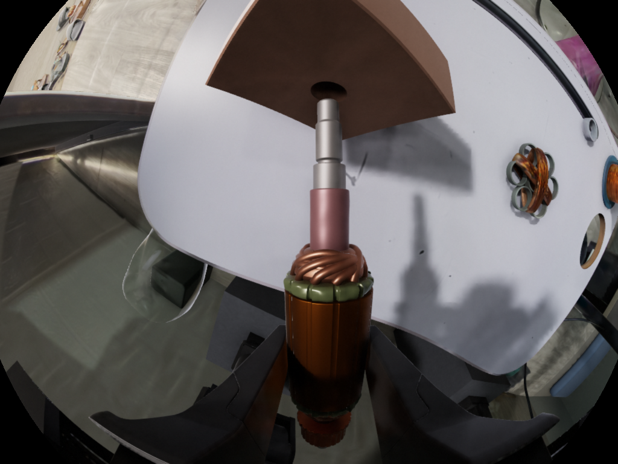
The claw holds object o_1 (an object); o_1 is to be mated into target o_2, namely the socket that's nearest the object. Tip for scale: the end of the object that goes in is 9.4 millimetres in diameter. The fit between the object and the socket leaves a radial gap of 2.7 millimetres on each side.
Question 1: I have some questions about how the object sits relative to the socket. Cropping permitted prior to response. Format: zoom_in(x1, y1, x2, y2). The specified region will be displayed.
zoom_in(240, 30, 420, 210)
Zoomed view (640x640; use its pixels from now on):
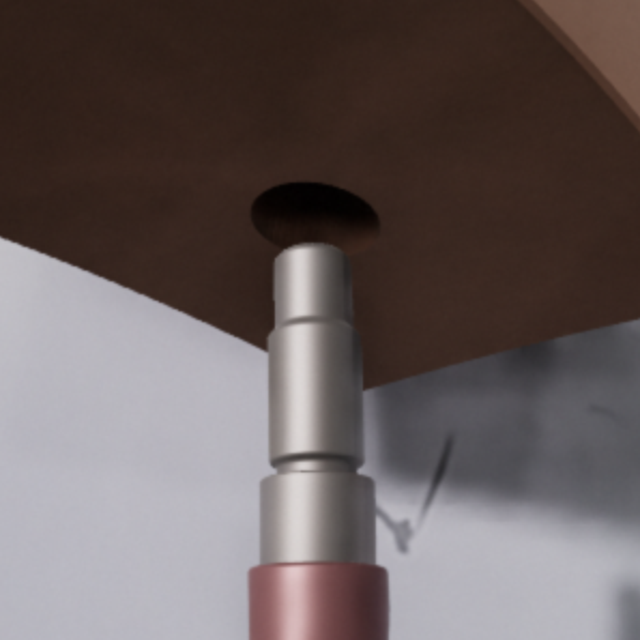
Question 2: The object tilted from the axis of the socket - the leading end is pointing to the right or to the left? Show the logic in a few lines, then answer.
Leading end at (312, 255)
30 mm back along its center line: (317, 536)
If it were straight, that would be at (269, 524)
The difference has a component of 50.7 px to the right
At about 10.58 px/mm, that's 50.7 / 10.58 = 4.8 mm
Its back end leans asin(4.8 / 30) = 9° that way, so its leading end points to the left
So: Left
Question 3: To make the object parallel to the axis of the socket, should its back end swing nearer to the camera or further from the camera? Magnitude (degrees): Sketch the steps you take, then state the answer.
If it were straight, the object would be seen about 56° from end-on
It's seen about 63° from end-on
Its back end leans 63 - 56 = 7° further from the camera, so its leading end points nearer to the camera
So: Nearer, 7°
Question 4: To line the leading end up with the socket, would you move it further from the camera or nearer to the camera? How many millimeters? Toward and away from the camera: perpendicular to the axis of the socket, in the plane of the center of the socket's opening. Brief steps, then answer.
Leading end at (312, 255), socket at (315, 221)
Gap along the axis ≈ 8.1 mm
Pushed straight in, it lands at (321, 198)
Its miss has a component of 24.4 px nearer to the camera
Scale that way ≈ 5.2 px/mm
Offset = 24.4 / 5.2 = 4.7 mm
So: Further, 4.7 mm
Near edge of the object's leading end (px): (315, 238)
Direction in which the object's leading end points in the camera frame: [0.00, -1.00, -0.10]
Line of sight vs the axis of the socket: 54°
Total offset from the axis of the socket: 4.7 mm
